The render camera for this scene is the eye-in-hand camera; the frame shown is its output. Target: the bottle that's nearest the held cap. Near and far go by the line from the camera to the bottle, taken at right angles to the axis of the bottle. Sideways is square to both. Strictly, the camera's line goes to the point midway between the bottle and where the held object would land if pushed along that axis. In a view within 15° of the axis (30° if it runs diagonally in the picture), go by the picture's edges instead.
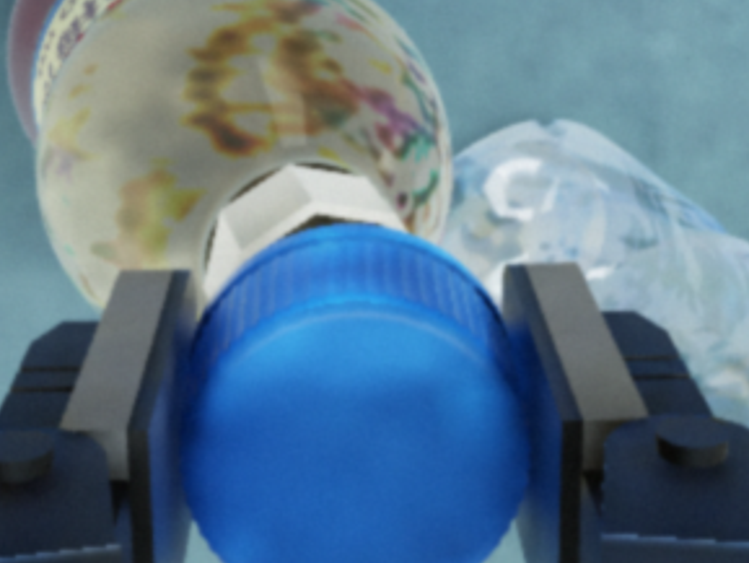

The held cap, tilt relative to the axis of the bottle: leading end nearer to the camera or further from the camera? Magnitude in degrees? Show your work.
Leading end at (351, 377)
10 mm back along its center line: (353, 424)
If it were straight, that would be at (376, 423)
The difference has a component of 9.6 px nearer to the camera
At about 10.13 px/mm, that's 9.6 / 10.13 = 0.9 mm
Its back end leans asin(0.9 / 10) = 5° that way, so its leading end points further from the camera
=> further, 5 degrees
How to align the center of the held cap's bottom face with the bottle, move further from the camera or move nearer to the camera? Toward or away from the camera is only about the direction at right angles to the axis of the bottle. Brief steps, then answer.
Leading end at (351, 377), bottle at (331, 305)
Gap along the axis ≈ 30.7 mm
Pushed straight on, it lands at (288, 268)
Its miss has a component of 54.0 px nearer to the camera
Scale that way ≈ 8.19 px/mm
Offset = 54.0 / 8.19 = 6.6 mm
=> further
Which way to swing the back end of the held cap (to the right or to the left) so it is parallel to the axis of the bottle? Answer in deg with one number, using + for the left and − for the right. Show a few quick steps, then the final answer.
Leading end at (351, 377)
10 mm back along its center line: (353, 424)
If it were straight, that would be at (376, 423)
The difference has a component of 20.4 px to the left
At about 11.44 px/mm, that's 20.4 / 11.44 = 1.8 mm
Its back end leans asin(1.8 / 10) = 10° that way, so its leading end points to the right
=> -10
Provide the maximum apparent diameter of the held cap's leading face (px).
326 px
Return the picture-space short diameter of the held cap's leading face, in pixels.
301 px
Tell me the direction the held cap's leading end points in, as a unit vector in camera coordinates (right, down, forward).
[-0.05, -0.23, 0.97]
